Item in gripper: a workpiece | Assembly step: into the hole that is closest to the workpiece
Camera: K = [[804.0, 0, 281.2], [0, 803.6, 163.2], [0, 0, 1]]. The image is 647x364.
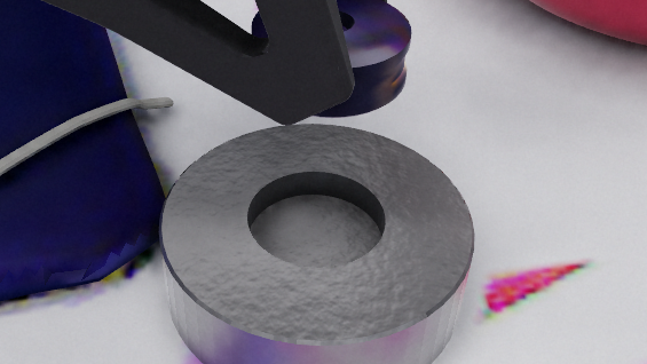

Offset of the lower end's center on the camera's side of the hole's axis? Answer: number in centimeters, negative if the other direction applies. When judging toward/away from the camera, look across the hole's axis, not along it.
-0.2
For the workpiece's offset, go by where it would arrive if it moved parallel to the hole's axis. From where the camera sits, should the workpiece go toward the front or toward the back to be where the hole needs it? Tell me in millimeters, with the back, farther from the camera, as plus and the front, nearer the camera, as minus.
-2 mm
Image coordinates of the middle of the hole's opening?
(316, 216)
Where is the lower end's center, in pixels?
(328, 77)
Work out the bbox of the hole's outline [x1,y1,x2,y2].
[247, 171, 385, 267]
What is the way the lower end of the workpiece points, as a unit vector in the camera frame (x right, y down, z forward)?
[-0.01, 0.78, 0.62]
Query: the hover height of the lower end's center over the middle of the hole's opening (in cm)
3.3 cm
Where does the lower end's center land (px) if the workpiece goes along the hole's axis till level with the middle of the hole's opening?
(321, 208)
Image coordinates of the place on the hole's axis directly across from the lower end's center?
(322, 84)
